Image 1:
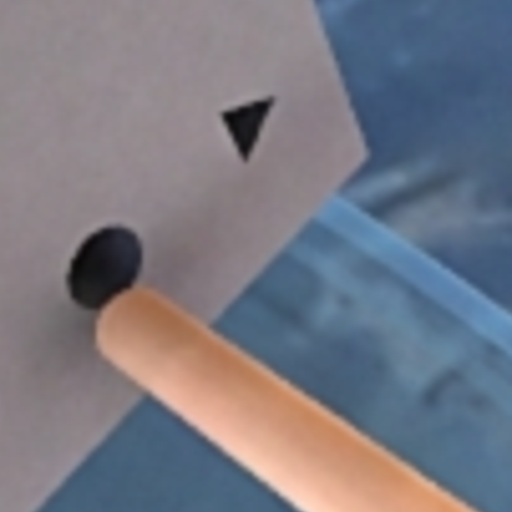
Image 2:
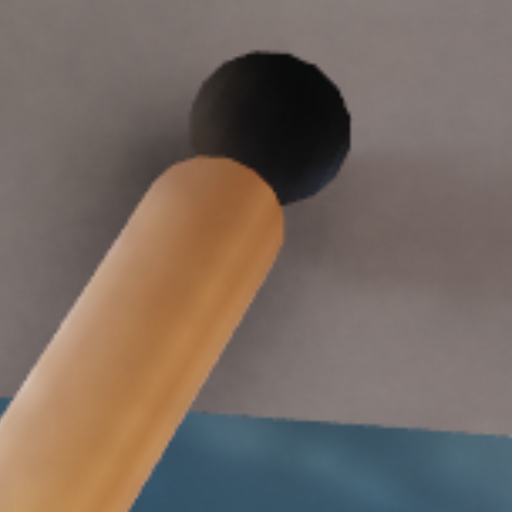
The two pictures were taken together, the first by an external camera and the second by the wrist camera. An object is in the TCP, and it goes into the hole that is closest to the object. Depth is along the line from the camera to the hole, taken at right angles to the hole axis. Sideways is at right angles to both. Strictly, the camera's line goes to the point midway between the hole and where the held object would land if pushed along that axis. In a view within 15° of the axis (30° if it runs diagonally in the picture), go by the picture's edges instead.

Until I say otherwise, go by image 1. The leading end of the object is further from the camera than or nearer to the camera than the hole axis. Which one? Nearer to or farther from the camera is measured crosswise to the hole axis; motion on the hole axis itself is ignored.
further

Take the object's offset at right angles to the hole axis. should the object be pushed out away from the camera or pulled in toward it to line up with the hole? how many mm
pulled in toward the camera, 3.1 mm

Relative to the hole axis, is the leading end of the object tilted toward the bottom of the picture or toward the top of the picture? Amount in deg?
up, 1 degree

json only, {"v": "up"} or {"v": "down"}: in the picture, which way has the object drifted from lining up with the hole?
{"v": "down"}

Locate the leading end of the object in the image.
[126, 321]

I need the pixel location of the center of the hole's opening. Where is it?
[105, 267]

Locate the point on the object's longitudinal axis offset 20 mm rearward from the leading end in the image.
[283, 436]

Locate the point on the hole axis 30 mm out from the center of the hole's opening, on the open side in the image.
[361, 438]

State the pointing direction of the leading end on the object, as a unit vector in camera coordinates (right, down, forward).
[-0.64, -0.42, 0.64]

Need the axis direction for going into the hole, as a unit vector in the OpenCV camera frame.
[-0.64, -0.41, 0.65]

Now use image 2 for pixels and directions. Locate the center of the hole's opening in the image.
[269, 129]

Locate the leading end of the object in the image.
[215, 219]

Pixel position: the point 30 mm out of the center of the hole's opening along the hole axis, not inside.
[107, 403]

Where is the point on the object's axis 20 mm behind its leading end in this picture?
[102, 402]

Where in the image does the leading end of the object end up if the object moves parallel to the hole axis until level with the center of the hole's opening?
[228, 197]

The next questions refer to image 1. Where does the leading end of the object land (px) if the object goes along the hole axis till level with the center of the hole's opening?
[107, 308]

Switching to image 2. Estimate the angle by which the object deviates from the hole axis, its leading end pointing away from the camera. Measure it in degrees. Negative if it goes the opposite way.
-1
